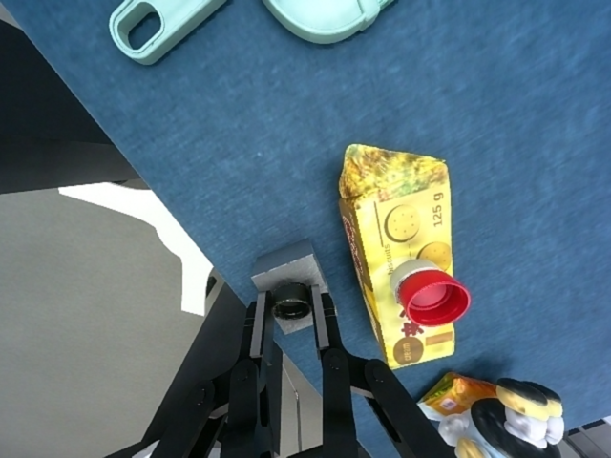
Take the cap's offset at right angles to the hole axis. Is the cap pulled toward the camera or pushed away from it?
pulled
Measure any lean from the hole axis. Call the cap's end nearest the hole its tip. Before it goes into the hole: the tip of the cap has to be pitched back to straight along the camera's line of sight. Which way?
Away from the lens
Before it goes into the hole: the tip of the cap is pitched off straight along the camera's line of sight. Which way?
Toward the lens
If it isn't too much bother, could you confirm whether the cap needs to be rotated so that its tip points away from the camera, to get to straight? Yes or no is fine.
Yes
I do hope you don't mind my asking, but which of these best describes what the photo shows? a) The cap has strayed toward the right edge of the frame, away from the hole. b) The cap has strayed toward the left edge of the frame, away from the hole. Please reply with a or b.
b
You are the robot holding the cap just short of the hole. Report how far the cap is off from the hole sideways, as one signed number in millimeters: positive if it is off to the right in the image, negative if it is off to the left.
-2.0 mm
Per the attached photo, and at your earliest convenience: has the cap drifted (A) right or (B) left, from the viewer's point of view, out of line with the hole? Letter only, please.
B
